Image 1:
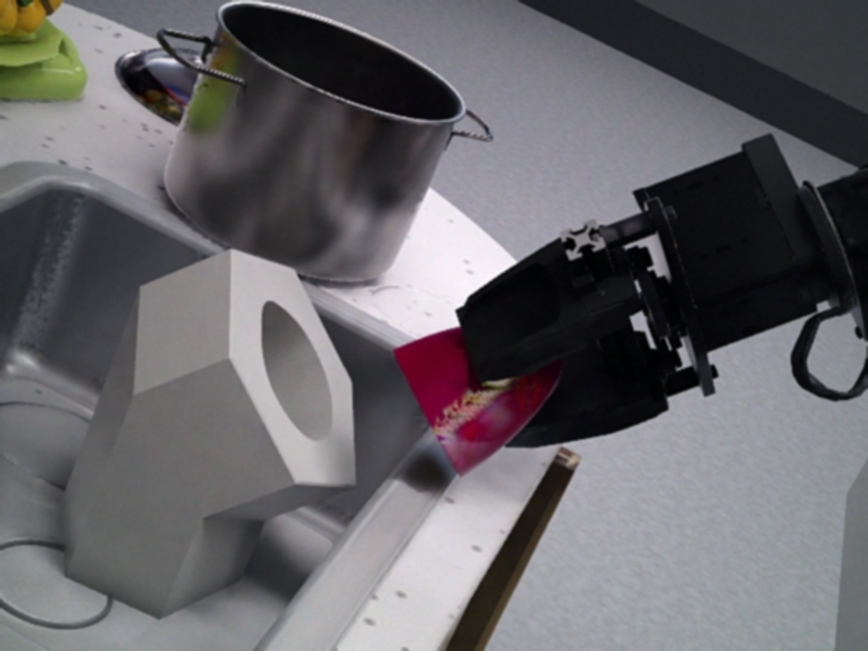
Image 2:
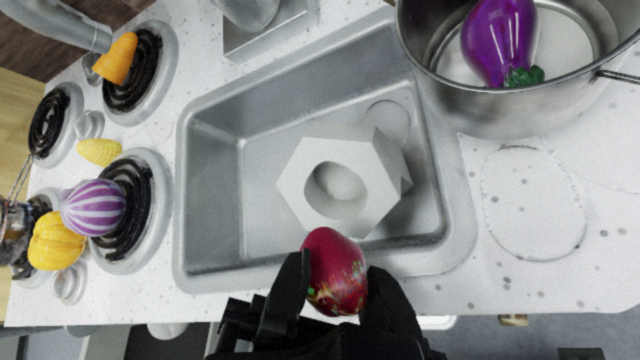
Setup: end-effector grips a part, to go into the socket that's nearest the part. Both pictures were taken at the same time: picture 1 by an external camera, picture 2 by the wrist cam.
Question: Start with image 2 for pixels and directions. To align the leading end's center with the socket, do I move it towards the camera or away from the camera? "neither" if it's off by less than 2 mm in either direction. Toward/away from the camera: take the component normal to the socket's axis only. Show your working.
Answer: Image 2: leading end at (329, 258), socket at (335, 191)
Image 1: leading end at (427, 414), socket at (296, 370)
Let g be the gap along the axis, d the offset away from image 2's camera, and s the offset to the right in image 2
s ≈ 9.7 mm
In image 2 it looks 38.7 mm out along the axis: 0.54 g + 0.84 d - 0.04 s = 38.7
In image 1 it looks 31.3 mm out along the axis: 0.92 g - 0.18 d + 0.34 s = 31.3
Solving: g = 35.1 mm, d = 24.0 mm
So: Towards
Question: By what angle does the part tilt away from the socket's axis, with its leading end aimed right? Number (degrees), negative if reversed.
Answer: -12
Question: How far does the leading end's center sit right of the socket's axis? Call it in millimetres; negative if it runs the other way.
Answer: 9.7
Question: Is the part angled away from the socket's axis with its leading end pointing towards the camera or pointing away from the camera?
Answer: Away
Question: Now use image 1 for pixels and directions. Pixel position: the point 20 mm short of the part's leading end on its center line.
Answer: (486, 382)
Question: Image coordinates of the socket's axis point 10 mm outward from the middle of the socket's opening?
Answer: (325, 359)
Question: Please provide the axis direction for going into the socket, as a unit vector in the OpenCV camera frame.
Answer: [-0.89, 0.34, 0.31]
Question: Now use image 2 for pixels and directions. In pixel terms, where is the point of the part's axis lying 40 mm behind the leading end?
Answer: (335, 303)
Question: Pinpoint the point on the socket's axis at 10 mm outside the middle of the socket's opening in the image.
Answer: (332, 199)
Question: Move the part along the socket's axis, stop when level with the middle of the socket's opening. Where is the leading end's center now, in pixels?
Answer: (339, 224)
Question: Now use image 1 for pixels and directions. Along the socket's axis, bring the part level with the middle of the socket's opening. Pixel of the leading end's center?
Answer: (324, 451)
